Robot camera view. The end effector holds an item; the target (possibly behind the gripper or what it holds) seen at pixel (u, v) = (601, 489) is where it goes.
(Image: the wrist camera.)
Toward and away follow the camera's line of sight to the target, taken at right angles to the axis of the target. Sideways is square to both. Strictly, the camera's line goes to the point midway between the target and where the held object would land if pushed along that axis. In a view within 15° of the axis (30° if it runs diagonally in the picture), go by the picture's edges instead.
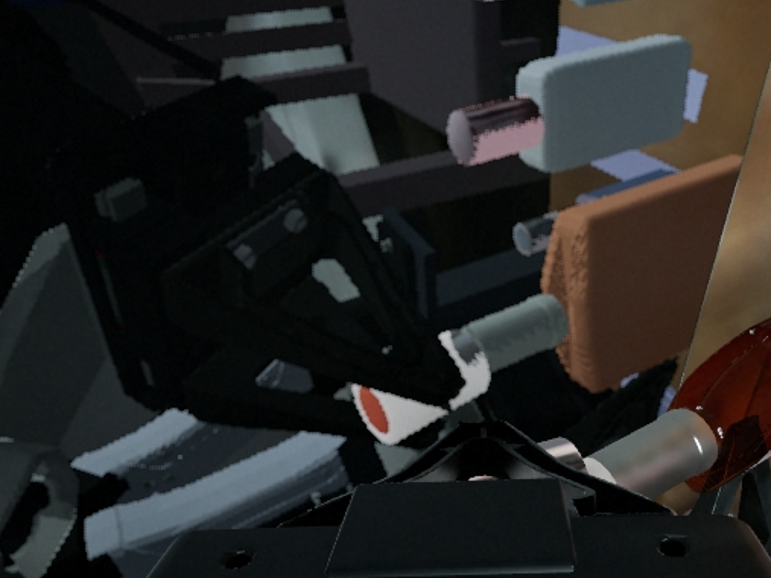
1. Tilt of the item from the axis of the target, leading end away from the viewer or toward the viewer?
Toward
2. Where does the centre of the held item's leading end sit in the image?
(572, 478)
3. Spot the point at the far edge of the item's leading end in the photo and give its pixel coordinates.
(558, 487)
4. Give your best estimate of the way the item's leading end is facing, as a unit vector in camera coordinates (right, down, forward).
[0.93, -0.20, 0.29]
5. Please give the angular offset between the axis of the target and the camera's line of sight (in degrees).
63°
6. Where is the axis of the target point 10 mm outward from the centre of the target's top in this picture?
(571, 505)
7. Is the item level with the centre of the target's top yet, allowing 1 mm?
No
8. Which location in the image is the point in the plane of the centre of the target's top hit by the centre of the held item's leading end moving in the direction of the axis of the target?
(588, 470)
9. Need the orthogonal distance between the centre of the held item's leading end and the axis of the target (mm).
5.9 mm
